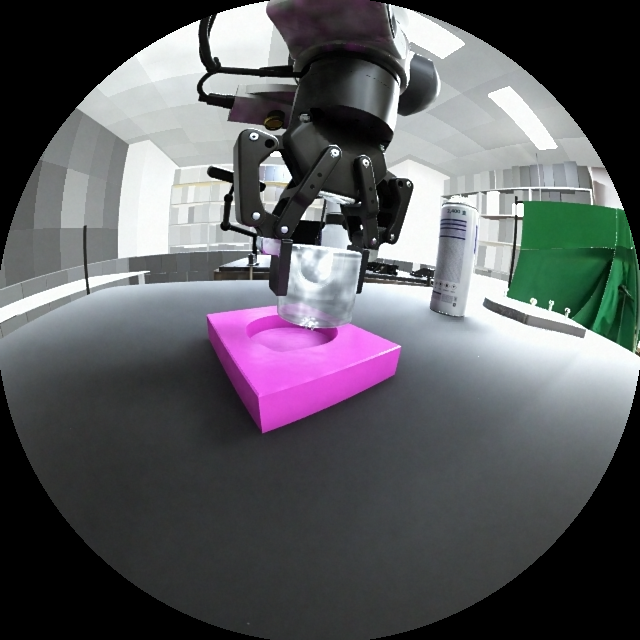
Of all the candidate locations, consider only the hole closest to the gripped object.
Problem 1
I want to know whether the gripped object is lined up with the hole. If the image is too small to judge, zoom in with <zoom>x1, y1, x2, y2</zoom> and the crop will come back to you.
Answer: <zoom>220, 190, 450, 420</zoom>
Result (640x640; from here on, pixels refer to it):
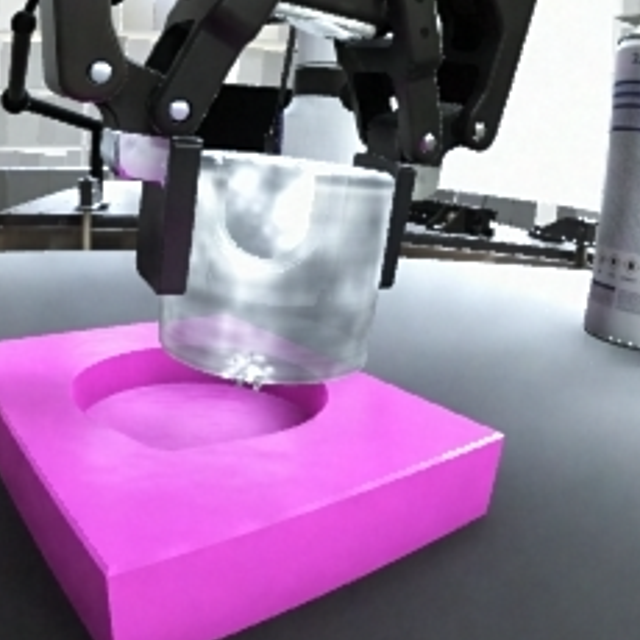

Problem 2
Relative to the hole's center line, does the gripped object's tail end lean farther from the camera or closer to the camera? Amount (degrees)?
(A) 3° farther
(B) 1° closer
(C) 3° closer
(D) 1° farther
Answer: C

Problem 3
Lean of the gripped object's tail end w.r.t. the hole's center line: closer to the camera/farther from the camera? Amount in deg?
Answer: Closer, 3°

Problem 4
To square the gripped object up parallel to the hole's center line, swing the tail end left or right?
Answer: Left

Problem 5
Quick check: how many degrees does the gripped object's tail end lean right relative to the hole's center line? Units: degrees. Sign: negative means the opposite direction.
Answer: +3

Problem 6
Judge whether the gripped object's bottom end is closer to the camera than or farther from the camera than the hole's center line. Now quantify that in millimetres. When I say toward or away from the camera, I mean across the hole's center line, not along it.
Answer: Farther, 28.0 mm

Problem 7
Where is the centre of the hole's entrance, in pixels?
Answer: [196, 387]

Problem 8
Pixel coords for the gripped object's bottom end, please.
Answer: [261, 344]

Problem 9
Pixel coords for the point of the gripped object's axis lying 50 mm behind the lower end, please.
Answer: [282, 161]

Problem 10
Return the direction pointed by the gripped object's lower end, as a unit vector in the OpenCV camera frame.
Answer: [-0.12, 0.93, 0.35]

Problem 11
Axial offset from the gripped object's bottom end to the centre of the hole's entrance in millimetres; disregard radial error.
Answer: 2.9 mm

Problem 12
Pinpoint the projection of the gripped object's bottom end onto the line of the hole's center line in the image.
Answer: [197, 376]

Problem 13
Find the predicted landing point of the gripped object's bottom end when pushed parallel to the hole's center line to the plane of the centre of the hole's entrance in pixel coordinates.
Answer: [260, 354]

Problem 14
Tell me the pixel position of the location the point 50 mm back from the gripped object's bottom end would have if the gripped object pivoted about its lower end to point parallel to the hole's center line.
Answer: [273, 160]
